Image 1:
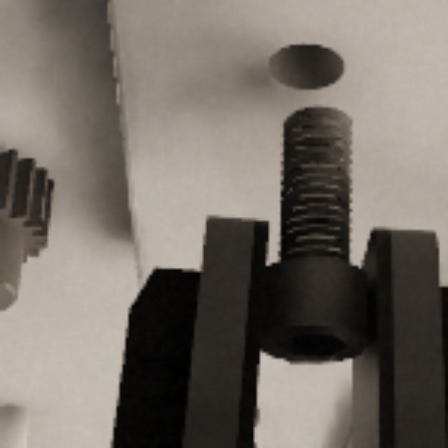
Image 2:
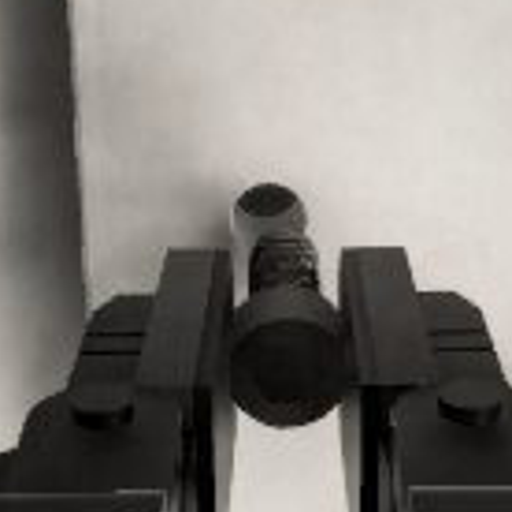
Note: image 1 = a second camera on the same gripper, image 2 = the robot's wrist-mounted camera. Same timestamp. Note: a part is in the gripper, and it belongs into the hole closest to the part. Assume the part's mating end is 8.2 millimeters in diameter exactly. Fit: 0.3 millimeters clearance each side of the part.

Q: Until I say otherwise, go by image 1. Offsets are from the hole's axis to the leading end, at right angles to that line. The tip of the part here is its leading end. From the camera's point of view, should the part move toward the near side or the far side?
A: Toward the near side.
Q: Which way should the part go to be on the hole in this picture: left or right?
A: left
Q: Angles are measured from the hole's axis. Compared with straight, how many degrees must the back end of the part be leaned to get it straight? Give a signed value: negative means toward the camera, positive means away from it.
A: -3.0°
